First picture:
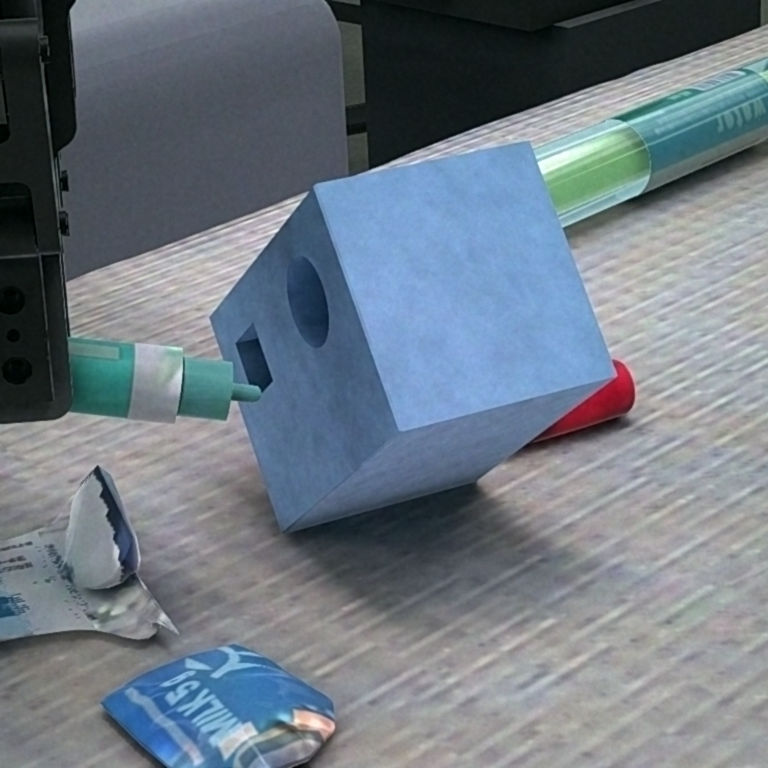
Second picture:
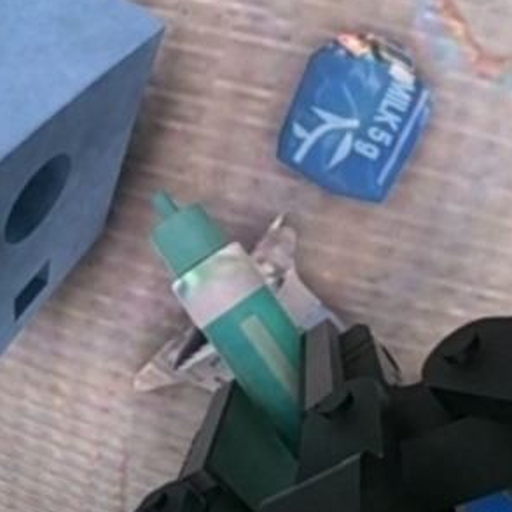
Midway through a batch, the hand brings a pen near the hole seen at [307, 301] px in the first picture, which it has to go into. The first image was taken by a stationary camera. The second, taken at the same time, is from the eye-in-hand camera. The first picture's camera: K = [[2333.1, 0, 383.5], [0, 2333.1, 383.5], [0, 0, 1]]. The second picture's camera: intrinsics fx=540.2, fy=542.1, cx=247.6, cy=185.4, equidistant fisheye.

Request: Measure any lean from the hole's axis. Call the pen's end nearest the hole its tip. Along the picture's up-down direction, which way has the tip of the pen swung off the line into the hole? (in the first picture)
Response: Downward

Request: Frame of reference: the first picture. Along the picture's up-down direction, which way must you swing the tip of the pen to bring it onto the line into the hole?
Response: Upward

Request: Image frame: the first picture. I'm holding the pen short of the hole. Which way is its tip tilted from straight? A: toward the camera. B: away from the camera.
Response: A

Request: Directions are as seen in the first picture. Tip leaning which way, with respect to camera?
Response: Toward the camera.

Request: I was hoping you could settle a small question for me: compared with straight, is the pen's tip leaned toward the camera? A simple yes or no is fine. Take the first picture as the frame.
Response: Yes

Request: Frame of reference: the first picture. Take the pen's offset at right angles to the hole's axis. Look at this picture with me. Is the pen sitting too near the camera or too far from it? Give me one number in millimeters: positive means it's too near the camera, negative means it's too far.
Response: +4 mm

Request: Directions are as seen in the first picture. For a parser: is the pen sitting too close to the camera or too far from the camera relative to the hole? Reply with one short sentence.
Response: It is too close to the camera.

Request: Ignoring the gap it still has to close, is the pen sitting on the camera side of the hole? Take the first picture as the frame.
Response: Yes

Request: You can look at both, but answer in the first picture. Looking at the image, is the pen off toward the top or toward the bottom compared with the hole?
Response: It's off toward the bottom of the image.
